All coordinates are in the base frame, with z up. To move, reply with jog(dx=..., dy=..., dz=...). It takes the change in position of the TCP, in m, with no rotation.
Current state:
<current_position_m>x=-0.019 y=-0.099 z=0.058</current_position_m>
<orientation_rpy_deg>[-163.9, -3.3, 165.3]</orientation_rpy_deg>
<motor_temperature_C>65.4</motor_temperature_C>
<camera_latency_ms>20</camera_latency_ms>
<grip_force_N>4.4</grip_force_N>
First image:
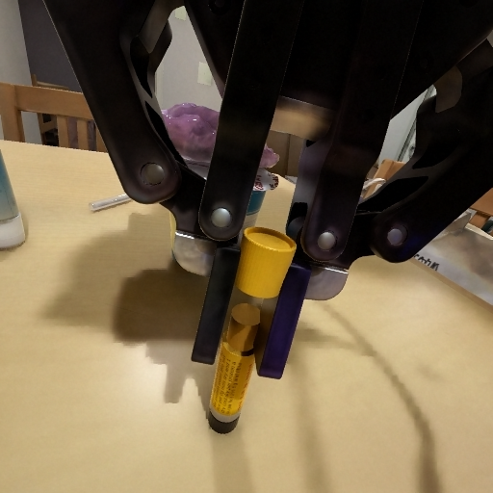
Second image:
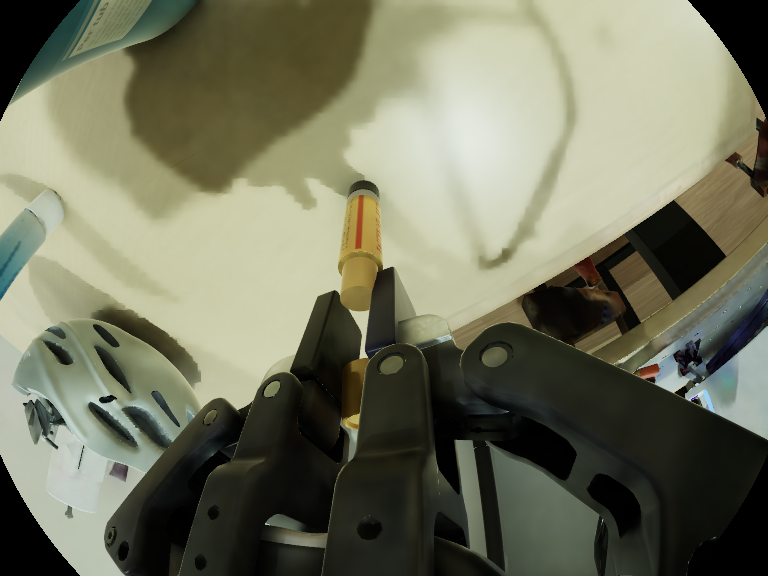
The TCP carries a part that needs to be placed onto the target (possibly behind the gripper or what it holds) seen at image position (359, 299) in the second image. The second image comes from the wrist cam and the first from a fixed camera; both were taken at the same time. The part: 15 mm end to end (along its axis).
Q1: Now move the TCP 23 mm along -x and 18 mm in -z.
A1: jog(dx=-0.023, dy=0.000, dz=-0.018)
